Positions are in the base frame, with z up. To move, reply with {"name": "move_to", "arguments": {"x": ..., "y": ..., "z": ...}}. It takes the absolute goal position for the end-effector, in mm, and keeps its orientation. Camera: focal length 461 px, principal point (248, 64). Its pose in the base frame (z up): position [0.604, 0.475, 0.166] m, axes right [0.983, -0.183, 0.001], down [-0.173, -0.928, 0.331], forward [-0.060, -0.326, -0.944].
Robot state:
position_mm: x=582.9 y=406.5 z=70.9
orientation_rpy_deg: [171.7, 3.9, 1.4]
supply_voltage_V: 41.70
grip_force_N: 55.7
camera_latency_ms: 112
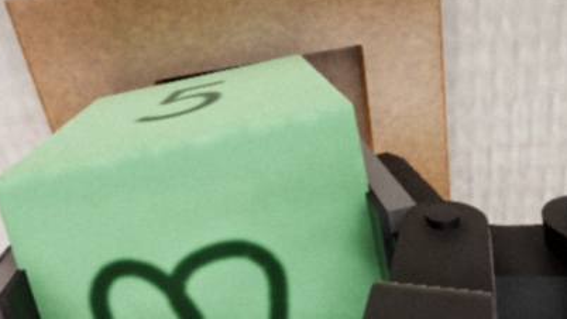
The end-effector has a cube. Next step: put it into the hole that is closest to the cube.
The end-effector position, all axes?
x=582.9 y=406.5 z=70.9
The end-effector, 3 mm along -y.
{"name": "move_to", "arguments": {"x": 582.9, "y": 403.5, "z": 70.9}}
